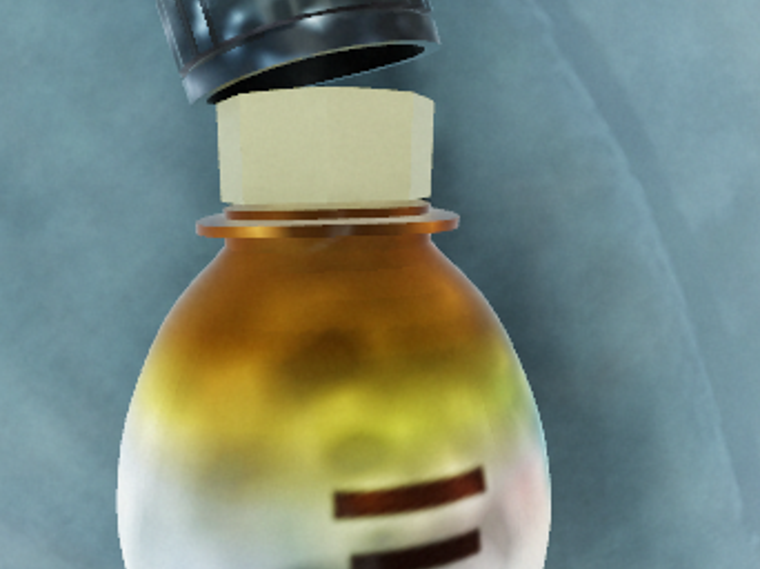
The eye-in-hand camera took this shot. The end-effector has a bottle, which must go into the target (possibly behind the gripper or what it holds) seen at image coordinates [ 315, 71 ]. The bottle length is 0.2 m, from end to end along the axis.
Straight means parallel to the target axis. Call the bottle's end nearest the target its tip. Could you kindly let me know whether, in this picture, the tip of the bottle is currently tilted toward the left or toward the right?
The tip is tilted toward the right.
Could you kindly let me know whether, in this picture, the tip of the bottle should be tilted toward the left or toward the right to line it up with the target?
The tip should be tilted toward the left.
